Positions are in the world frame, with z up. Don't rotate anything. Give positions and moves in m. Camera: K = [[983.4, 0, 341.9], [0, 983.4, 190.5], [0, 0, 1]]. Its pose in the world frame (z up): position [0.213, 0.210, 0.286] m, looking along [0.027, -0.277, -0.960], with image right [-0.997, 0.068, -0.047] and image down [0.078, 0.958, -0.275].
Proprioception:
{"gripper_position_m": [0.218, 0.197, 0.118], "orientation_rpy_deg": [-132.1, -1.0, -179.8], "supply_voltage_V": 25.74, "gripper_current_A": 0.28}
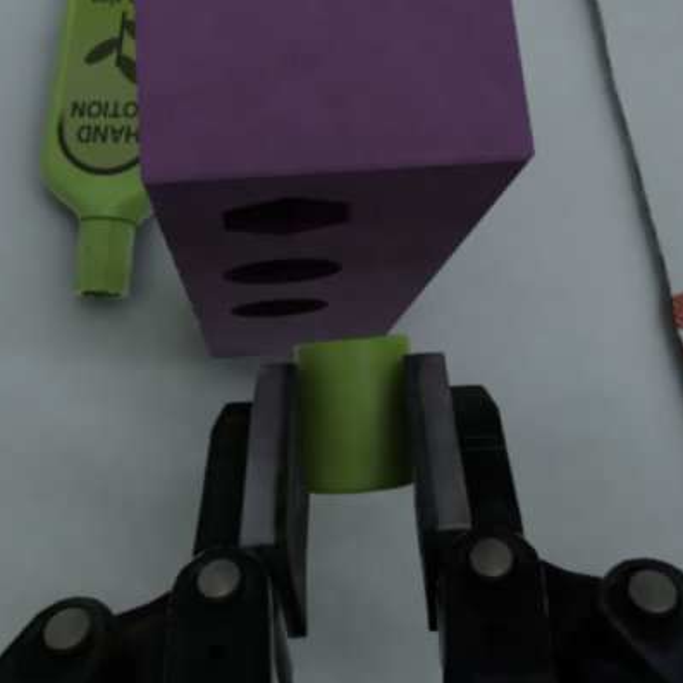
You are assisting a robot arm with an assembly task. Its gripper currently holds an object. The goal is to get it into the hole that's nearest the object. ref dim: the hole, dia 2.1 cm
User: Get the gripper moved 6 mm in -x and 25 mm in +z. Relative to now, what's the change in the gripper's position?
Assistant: [-0.006, 0.000, 0.025]
